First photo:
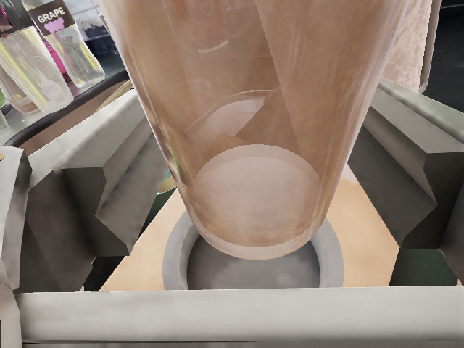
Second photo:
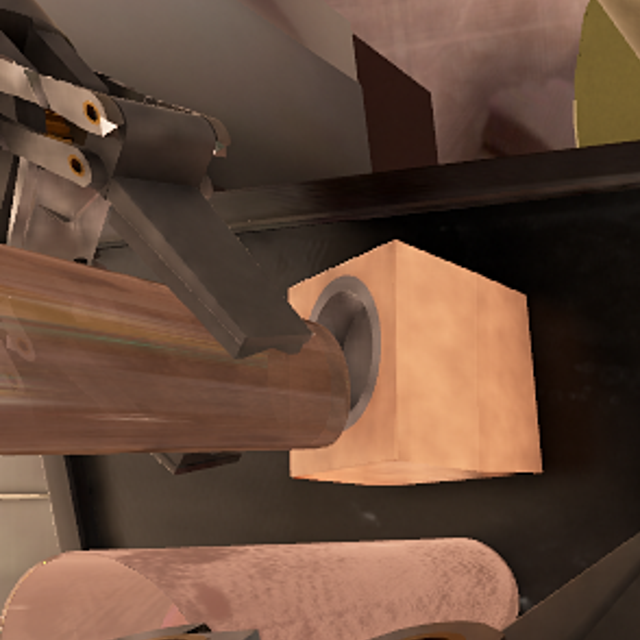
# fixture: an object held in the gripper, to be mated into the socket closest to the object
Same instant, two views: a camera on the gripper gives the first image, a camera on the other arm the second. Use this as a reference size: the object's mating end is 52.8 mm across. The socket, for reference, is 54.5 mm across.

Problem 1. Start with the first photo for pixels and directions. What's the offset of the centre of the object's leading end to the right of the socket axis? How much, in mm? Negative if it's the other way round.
4.2
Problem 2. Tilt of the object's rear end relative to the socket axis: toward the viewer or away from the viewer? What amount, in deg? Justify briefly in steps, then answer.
Leading end at (256, 200)
50 mm back along its center line: (253, 84)
If it were straight, that would be at (249, 99)
The difference has a component of 16.0 px away from the viewer
At about 2.6 px/mm, that's 16.0 / 2.6 = 6.2 mm
Its rear end leans asin(6.2 / 50) = 7° that way, so its leading end points toward the viewer
Final answer: away, 7°
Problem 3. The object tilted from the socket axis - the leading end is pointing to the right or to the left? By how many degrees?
left, 2°
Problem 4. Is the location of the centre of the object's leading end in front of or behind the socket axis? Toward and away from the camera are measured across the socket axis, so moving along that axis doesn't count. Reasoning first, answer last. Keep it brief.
The first photo: leading end at (256, 200), socket at (250, 255)
The second photo: leading end at (318, 386), socket at (339, 354)
Let g be the gap along the axis, d the offset away from the first photo's camera, and s the offset to the right in the first photo
s ≈ 4.2 mm
In the first photo it looks 20.1 mm out along the axis: 0.35 g + 0.94 d - 0.05 s = 20.1
In the second photo it looks 5.4 mm out along the axis: 0.92 g - 0.29 d + 0.26 s = 5.4
Solving: g = 10.3 mm, d = 17.8 mm
Final answer: behind
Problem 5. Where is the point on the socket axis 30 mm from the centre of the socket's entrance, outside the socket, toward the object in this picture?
(245, 220)
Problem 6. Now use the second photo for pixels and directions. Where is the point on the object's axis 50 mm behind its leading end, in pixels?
(150, 367)
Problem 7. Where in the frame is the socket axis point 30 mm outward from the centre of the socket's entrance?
(250, 332)
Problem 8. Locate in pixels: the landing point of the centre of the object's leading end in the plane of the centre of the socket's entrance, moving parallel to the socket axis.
(346, 392)
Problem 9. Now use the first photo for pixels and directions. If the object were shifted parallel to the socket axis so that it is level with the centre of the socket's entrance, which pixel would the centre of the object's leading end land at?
(257, 212)
